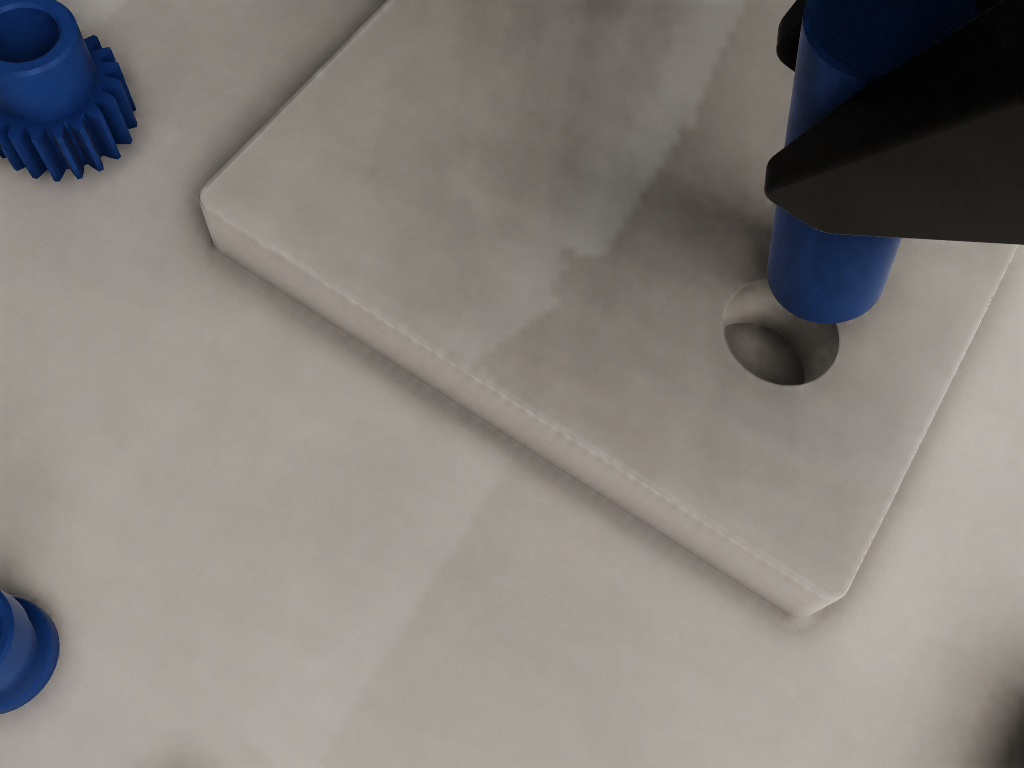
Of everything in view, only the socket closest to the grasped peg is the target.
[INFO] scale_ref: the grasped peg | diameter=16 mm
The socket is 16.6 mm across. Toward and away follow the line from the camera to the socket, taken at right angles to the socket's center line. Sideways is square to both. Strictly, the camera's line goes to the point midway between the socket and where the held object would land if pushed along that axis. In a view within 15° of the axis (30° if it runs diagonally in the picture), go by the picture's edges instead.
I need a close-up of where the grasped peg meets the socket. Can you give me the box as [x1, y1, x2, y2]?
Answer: [424, 0, 1024, 600]
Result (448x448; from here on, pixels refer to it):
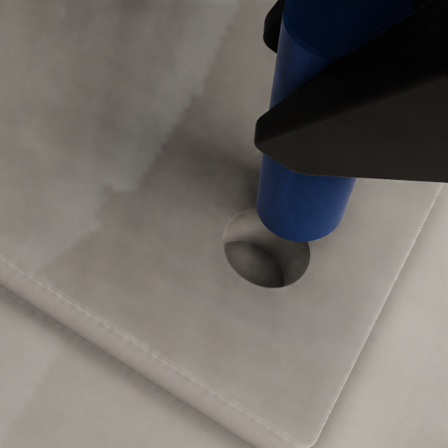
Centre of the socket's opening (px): (266,246)
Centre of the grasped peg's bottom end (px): (299,205)
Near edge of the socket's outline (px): (243,277)
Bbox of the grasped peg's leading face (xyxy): [255, 168, 344, 242]
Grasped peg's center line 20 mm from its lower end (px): (315,142)
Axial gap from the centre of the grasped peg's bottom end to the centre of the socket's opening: 6 mm
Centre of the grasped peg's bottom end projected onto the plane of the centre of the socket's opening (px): (287,221)
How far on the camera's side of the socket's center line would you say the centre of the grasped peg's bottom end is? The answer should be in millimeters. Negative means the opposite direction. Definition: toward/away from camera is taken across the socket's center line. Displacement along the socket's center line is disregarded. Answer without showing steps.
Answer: -8
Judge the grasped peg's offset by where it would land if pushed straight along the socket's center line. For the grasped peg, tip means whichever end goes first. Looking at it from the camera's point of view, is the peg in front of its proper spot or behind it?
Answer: behind
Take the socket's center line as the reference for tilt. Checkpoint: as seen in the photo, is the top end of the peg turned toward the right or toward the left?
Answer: left
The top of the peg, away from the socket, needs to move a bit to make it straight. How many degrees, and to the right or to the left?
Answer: 11° to the right
